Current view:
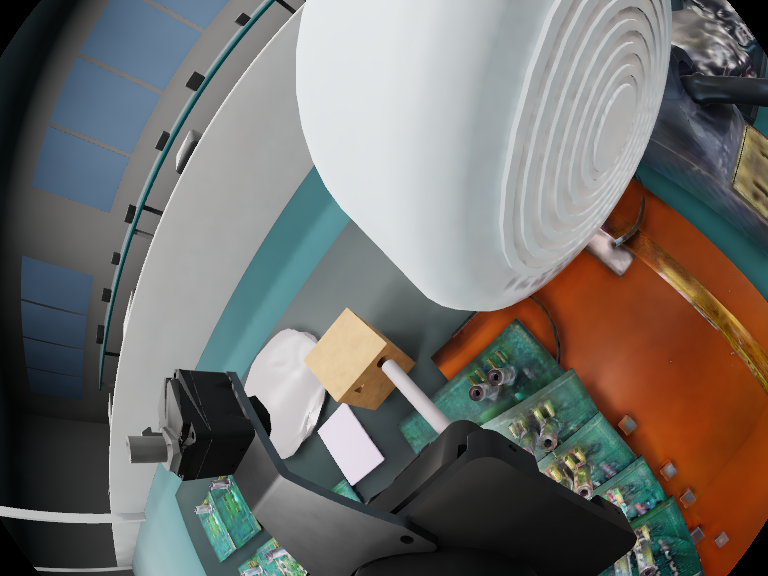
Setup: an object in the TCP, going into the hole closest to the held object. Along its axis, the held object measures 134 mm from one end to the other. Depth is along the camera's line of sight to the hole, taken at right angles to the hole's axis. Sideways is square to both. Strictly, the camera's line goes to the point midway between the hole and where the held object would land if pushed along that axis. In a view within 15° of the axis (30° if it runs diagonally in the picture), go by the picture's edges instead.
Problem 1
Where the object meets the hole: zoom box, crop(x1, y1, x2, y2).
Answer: crop(350, 310, 450, 410)
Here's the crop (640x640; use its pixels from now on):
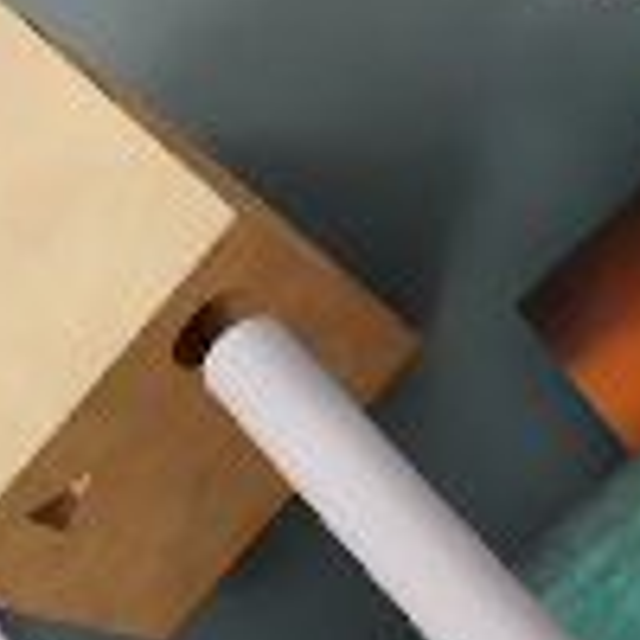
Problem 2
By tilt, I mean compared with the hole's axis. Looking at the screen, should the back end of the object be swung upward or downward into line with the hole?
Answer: upward
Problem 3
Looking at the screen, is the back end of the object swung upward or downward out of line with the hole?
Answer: downward
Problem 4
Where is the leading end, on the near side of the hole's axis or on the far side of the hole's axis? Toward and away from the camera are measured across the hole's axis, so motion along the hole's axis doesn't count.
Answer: near side
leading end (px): (239, 348)
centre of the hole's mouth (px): (213, 329)
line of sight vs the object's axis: 60 deg
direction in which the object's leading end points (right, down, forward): [-0.56, -0.51, 0.64]
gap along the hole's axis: 8.3 mm
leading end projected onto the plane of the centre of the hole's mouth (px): (188, 301)
